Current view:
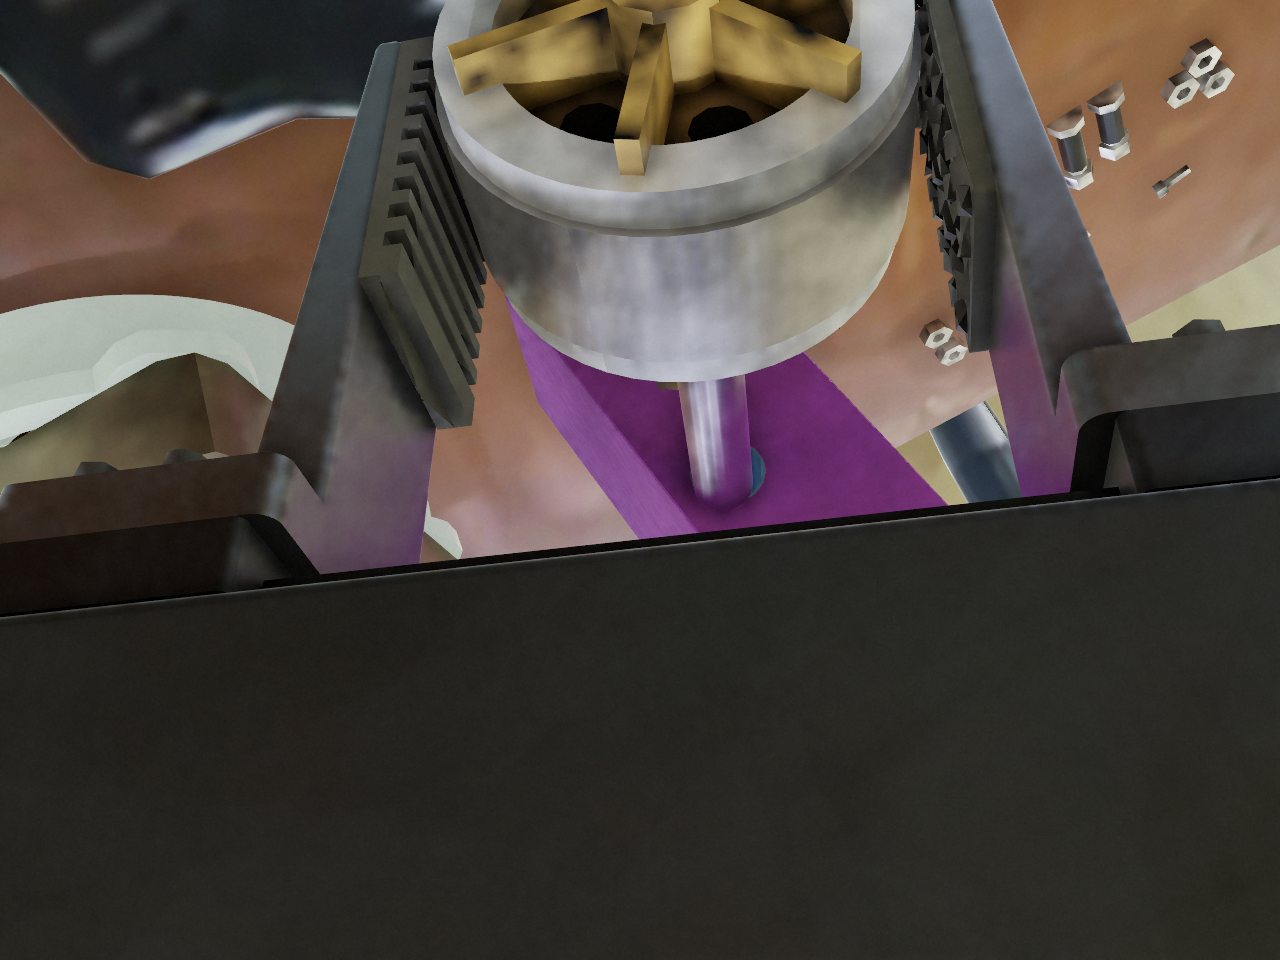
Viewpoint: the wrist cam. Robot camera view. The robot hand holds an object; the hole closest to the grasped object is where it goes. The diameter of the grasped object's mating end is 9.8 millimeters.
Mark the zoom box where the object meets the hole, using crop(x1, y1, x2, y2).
crop(610, 310, 850, 550)
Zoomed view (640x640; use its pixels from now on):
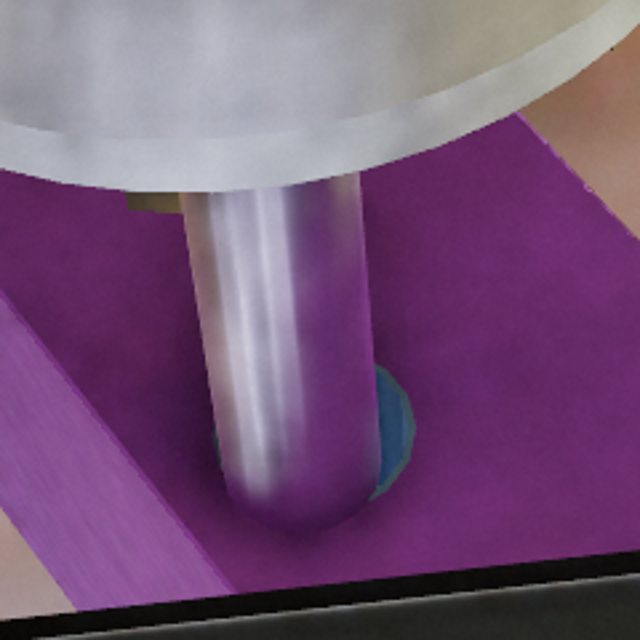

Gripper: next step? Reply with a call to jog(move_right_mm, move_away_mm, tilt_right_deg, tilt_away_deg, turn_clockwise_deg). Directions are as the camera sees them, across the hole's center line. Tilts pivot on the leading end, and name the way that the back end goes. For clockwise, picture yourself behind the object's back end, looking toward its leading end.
jog(1.0, 2.8, 0, 0, 0)
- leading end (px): x=302, y=465
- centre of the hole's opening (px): x=313, y=431
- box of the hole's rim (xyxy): [222, 354, 406, 509]
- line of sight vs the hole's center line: 33 degrees
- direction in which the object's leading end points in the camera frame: [0.12, 0.53, 0.84]
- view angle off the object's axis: 32 degrees
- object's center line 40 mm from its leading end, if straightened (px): x=256, y=61
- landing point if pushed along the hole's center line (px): x=302, y=469
